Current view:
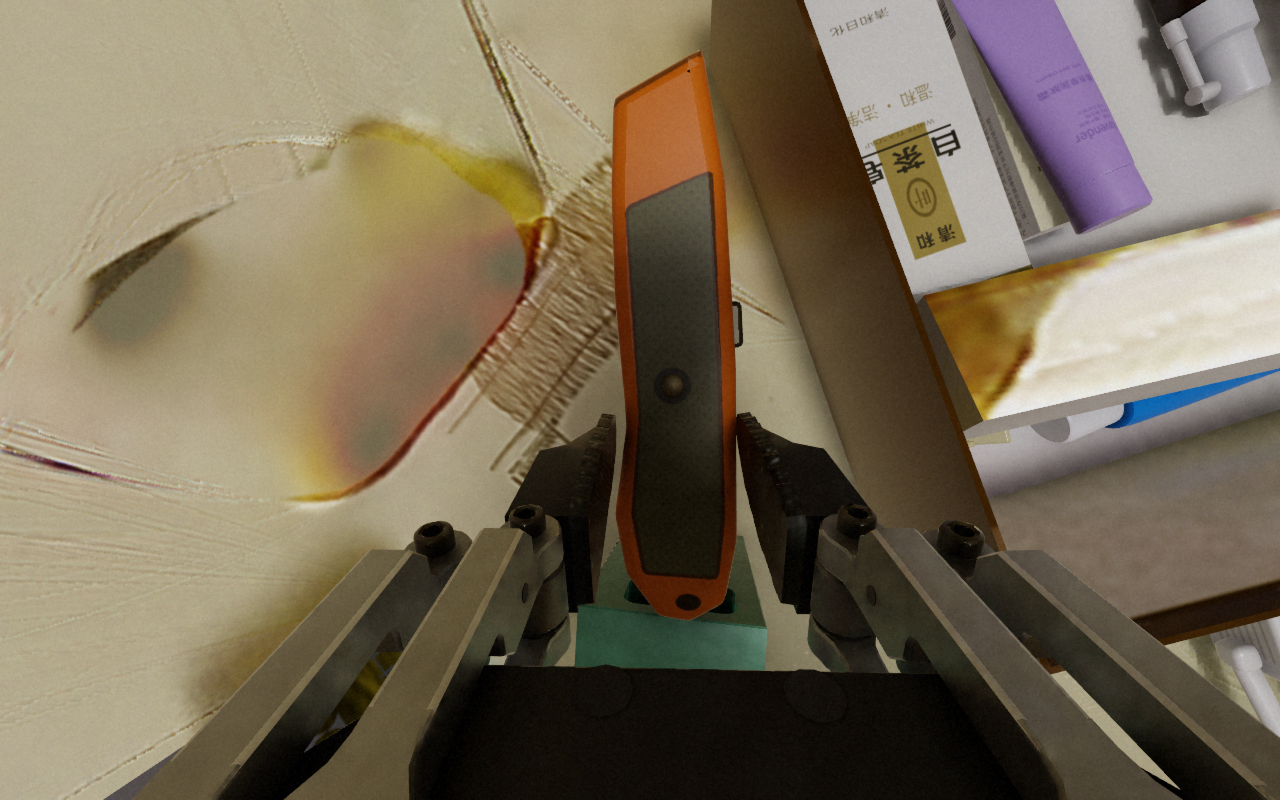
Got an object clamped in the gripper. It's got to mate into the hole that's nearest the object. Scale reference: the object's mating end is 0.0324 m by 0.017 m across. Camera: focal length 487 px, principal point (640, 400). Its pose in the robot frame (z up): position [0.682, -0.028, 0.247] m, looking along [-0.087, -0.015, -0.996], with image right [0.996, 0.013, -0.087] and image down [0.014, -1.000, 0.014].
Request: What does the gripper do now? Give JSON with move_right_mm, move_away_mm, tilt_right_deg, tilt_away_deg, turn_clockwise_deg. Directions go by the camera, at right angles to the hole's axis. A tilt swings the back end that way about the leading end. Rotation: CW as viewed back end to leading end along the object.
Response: {"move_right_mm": -0.7, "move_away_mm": 19.5, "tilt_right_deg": 5, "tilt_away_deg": 11, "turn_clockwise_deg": 1}
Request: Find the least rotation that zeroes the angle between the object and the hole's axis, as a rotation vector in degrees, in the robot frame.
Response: [-11, 1, -5]
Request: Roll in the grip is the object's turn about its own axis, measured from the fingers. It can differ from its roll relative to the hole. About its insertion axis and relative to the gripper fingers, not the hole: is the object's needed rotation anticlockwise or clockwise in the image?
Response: anticlockwise
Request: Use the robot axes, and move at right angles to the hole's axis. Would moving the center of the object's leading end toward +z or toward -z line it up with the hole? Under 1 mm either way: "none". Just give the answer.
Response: -z
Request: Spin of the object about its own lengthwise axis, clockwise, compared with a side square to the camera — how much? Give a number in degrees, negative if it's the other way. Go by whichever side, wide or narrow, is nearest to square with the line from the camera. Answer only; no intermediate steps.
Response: 3.1
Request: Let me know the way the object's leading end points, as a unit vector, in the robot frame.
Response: [0.05, -0.98, -0.19]
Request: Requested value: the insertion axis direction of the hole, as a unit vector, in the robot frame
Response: [-0.05, -1.00, 0.00]
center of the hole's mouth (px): (680, 594)
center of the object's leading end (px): (681, 608)
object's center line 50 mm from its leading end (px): (675, 449)
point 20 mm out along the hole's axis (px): (684, 536)
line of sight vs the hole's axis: 67.5 degrees
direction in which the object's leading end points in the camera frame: [0.05, 0.98, 0.20]
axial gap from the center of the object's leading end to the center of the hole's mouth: 0.004 m
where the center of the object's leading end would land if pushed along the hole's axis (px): (681, 621)
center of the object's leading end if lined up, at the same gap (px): (681, 582)
